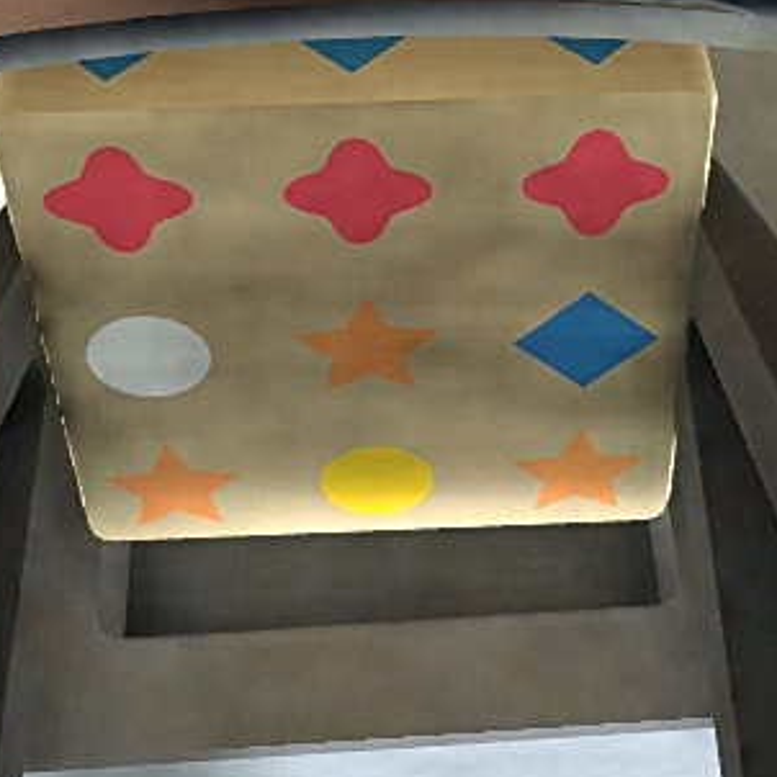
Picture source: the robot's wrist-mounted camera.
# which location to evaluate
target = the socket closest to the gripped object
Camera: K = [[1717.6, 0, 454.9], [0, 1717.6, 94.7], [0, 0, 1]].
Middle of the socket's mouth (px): (381, 371)
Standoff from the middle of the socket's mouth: 5 mm
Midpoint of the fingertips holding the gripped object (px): (364, 215)
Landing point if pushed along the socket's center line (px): (380, 347)
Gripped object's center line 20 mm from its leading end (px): (370, 187)
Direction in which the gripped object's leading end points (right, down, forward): [0.01, 0.75, 0.66]
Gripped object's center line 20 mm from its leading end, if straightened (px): (369, 205)
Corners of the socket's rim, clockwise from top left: (132, 180), (612, 154), (683, 604), (93, 641)
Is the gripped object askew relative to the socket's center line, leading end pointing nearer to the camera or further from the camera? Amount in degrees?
Nearer, 7°
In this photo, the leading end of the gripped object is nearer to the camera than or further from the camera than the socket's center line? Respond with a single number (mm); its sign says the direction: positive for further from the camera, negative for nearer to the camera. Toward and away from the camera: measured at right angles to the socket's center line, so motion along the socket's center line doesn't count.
+3
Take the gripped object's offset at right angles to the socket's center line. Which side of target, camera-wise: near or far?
Far.
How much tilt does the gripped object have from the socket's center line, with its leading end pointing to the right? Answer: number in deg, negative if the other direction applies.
-1
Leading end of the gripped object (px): (378, 320)
